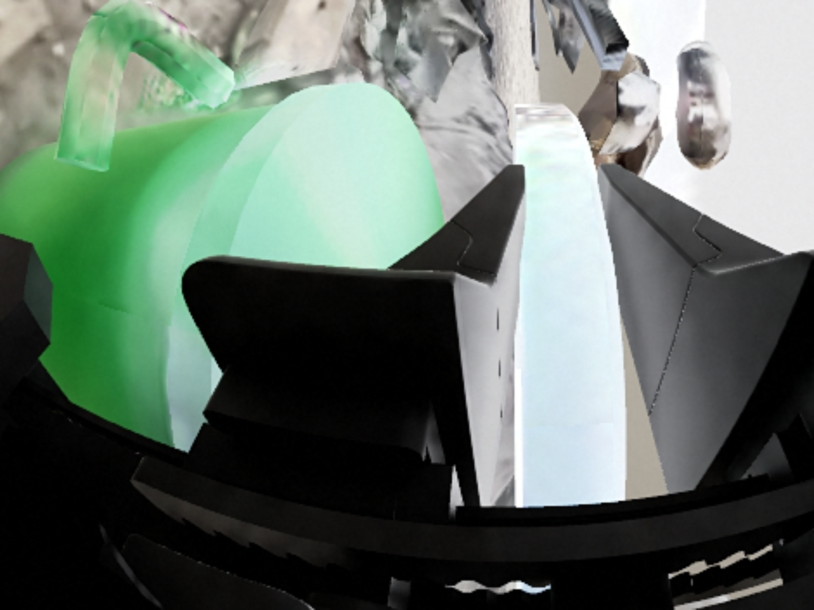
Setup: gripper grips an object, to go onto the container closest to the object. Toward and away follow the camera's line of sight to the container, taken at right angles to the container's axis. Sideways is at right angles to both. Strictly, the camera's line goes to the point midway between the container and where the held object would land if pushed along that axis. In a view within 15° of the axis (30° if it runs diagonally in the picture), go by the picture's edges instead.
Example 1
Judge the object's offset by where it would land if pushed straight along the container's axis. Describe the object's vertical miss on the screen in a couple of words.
Too far down

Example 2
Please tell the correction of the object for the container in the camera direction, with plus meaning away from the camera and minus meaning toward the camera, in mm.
-23.9 mm

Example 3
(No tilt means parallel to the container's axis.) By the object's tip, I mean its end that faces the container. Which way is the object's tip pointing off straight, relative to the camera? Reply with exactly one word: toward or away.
toward
